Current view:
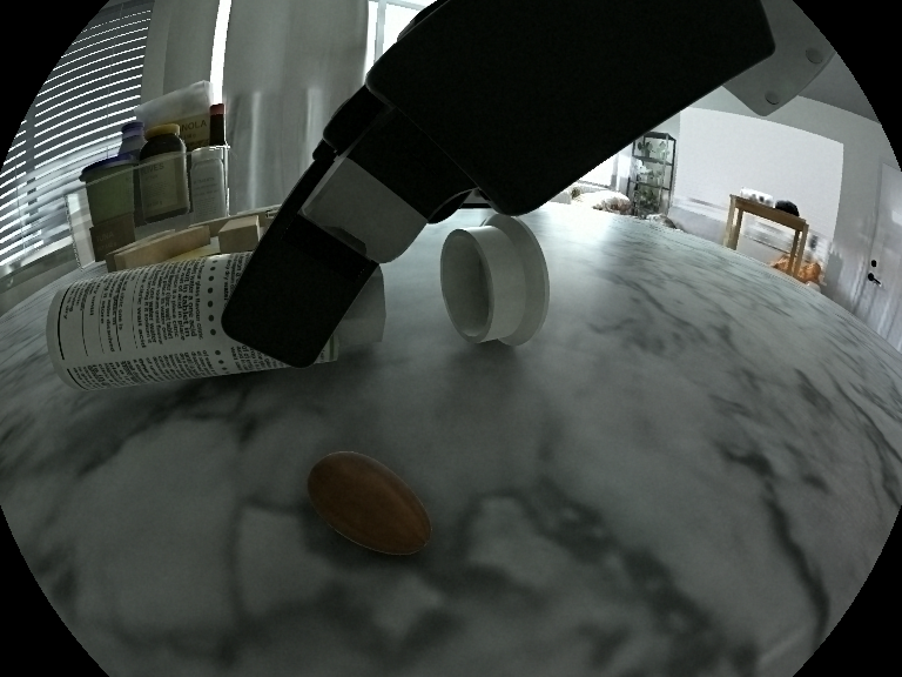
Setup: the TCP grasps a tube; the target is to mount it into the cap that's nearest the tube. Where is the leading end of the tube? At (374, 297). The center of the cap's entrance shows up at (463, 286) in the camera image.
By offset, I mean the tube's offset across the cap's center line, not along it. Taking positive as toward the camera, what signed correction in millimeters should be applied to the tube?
+11.4 mm
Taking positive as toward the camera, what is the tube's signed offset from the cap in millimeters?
-11.4 mm
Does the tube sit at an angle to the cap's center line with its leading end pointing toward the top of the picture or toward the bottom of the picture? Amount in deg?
6° down
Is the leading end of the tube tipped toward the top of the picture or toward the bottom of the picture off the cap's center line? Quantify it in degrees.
6° down
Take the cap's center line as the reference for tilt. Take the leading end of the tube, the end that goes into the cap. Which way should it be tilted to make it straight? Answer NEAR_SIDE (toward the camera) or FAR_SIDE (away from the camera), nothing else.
NEAR_SIDE
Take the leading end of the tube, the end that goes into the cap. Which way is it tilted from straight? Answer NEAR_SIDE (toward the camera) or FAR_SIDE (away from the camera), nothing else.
FAR_SIDE
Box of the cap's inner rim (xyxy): [442, 236, 489, 336]
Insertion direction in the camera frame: [0.90, -0.21, 0.37]
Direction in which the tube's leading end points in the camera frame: [0.90, -0.11, 0.43]
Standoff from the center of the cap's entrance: 20.0 mm
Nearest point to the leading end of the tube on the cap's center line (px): (384, 300)
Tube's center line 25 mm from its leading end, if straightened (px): (279, 317)
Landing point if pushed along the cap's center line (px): (444, 285)
